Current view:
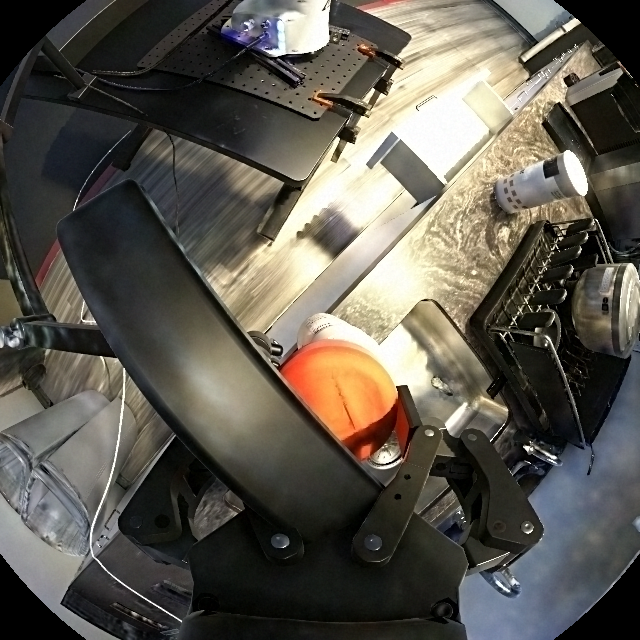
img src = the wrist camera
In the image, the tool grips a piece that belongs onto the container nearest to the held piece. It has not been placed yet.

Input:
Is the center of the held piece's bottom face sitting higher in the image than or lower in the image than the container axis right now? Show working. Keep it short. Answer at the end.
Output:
Leading end at (333, 393), container at (349, 369)
Gap along the axis ≈ 56.3 mm
Pushed straight on, it lands at (320, 369)
Its miss has a component of 1.7 px toward the top of the picture
Scale that way ≈ 1.14 px/mm
Offset = 1.7 / 1.14 = 1.5 mm
Answer: Higher
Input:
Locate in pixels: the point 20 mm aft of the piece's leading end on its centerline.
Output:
(333, 406)
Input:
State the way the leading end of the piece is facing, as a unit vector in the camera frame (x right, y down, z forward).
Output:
[0.07, -0.10, 0.99]
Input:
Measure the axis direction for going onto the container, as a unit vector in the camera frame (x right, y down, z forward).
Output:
[-0.15, -0.11, 0.98]
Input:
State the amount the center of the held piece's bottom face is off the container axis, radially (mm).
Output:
24.6
